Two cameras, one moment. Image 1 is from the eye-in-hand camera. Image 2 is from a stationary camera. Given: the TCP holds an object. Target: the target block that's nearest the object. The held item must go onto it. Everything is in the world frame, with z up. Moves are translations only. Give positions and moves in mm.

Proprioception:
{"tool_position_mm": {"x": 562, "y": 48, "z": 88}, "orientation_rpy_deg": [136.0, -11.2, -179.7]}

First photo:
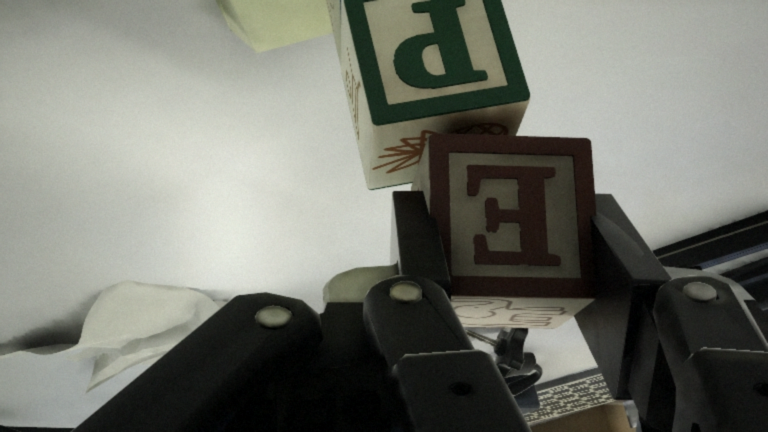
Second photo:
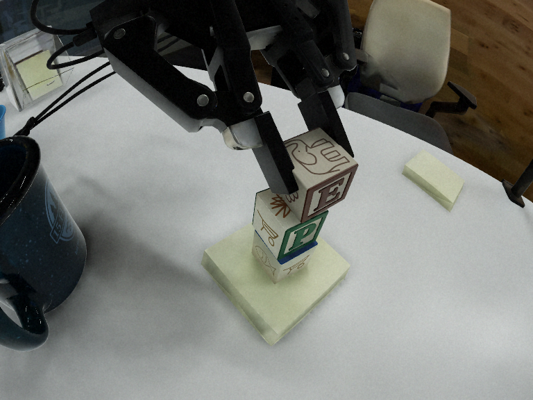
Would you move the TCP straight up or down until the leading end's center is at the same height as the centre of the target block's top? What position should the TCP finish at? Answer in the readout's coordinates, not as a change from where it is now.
{"x": 562, "y": 48, "z": 83}

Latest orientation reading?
[136.0, -11.2, -179.7]
